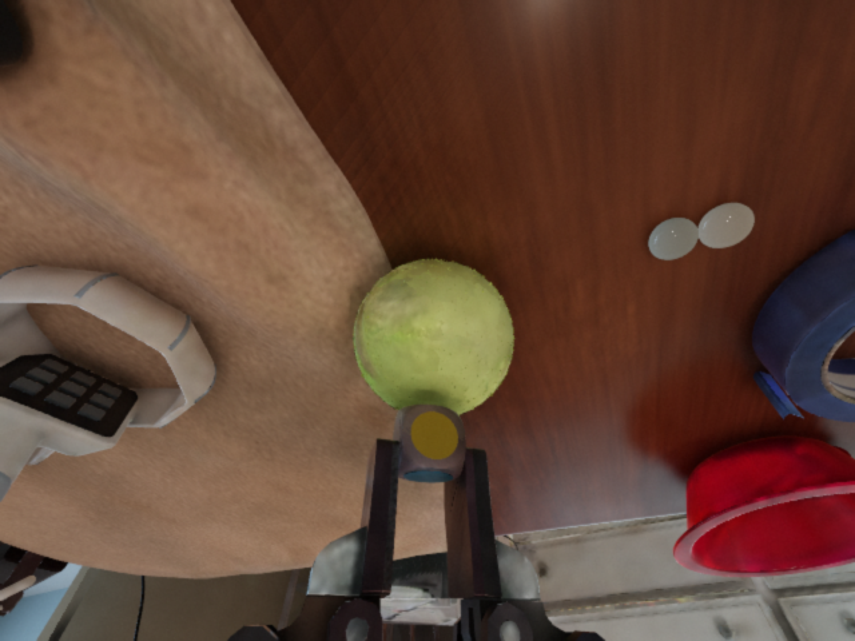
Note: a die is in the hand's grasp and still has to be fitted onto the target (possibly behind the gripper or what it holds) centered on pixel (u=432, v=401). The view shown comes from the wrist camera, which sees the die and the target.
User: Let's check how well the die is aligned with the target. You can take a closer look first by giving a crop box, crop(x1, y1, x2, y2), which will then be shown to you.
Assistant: crop(370, 320, 540, 490)
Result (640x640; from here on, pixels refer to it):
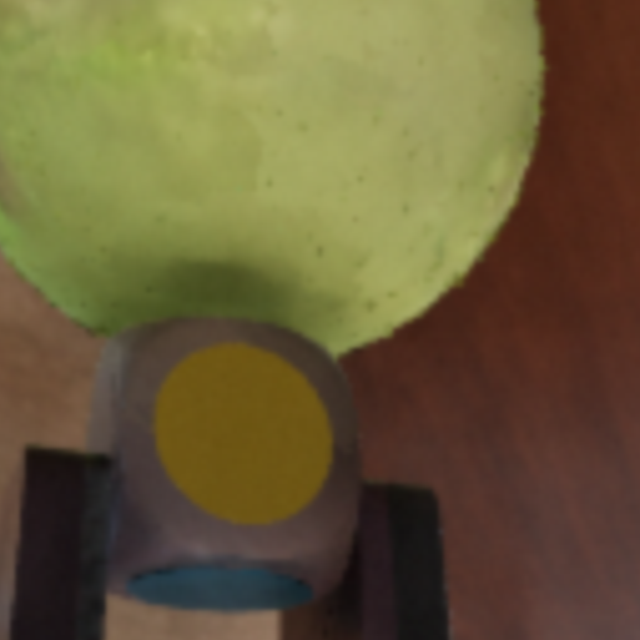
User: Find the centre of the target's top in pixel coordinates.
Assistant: [234, 306]
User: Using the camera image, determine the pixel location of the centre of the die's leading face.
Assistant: [213, 355]
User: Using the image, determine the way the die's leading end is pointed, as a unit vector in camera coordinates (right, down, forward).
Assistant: [0.02, -0.82, 0.57]
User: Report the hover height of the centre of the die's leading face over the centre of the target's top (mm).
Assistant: 7.5
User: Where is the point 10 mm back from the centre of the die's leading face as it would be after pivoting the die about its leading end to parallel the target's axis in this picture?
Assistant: [210, 456]
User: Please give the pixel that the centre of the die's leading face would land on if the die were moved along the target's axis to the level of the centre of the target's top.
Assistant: [214, 287]
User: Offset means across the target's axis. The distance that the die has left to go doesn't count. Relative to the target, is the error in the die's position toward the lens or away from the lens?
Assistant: Toward the lens
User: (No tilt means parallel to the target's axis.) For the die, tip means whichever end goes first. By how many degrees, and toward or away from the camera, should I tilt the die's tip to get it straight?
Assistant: 15 degrees, away from the camera.
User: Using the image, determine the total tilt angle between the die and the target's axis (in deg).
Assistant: 15
